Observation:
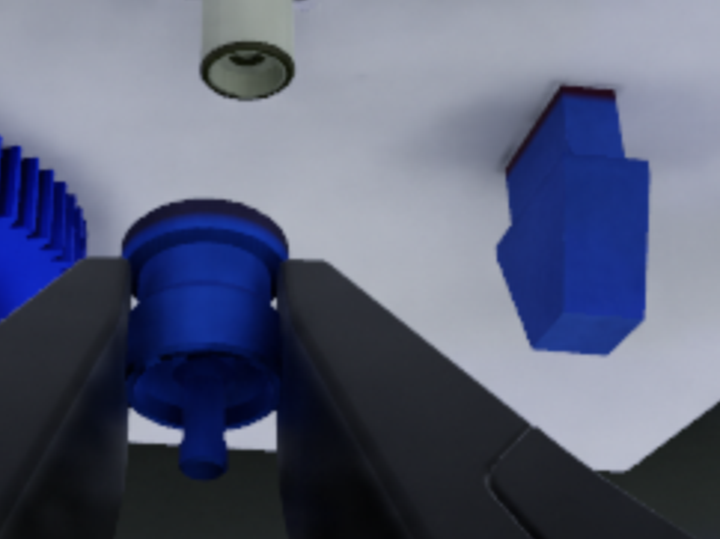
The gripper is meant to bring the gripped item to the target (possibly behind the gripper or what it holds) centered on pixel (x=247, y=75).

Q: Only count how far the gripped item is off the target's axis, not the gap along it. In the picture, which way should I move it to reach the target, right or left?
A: right
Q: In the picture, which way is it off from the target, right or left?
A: left
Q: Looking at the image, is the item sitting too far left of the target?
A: Yes
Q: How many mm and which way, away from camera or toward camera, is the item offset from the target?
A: 5 mm away from the camera.
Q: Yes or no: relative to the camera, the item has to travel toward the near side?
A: Yes
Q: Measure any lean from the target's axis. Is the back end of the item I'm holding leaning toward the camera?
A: Yes.
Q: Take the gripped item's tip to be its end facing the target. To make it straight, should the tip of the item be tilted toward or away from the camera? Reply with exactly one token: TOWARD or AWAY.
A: TOWARD
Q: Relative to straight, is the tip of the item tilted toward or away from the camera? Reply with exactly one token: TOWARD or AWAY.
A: AWAY
